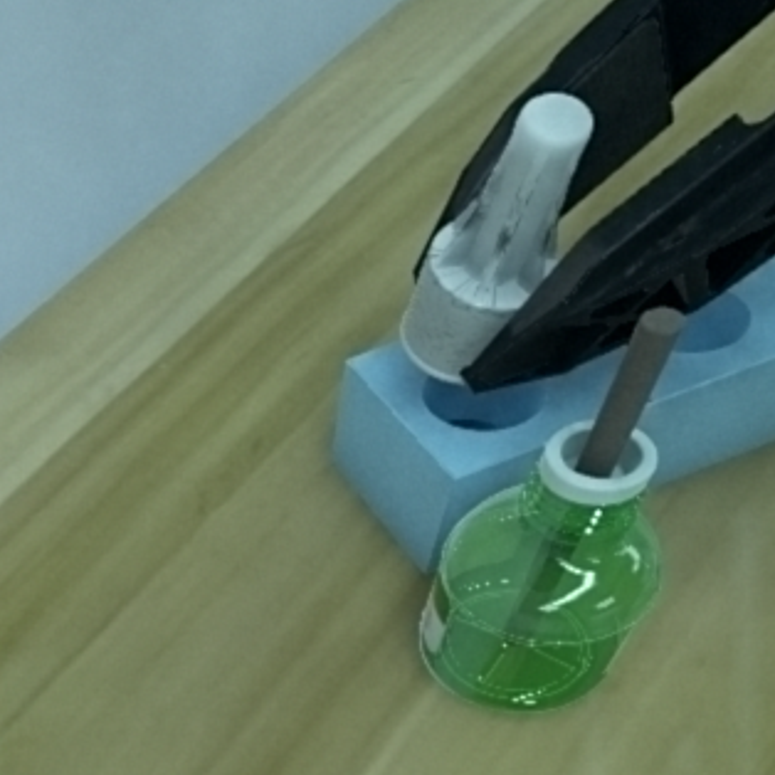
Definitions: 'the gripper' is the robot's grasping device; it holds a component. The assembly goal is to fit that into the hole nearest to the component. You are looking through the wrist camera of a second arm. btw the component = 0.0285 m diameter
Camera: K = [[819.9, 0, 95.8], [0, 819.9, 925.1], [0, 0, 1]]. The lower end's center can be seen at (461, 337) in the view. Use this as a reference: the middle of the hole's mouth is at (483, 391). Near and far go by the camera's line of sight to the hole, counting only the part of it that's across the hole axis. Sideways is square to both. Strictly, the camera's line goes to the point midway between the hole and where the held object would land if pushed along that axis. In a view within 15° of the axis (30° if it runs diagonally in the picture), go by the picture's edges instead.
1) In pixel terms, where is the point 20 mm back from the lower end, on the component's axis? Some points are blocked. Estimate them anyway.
(501, 246)
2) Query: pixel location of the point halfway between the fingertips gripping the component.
(439, 334)
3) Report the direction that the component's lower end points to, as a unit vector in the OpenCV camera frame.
[0.00, 0.27, 0.96]
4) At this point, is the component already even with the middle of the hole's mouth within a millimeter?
no
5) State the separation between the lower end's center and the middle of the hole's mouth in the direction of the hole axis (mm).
13.8
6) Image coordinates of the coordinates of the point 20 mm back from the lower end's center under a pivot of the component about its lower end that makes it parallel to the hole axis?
(487, 237)
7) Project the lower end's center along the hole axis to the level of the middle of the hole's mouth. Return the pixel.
(445, 396)
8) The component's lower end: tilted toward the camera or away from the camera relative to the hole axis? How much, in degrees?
6° away
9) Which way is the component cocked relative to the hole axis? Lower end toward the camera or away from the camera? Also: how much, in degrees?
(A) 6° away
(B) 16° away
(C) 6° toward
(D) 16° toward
A
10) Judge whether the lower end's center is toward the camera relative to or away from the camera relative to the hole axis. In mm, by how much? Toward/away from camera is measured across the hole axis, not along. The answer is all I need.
3.2 mm toward
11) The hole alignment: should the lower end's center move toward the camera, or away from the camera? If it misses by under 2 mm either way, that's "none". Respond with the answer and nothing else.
away
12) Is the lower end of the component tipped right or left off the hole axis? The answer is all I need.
left
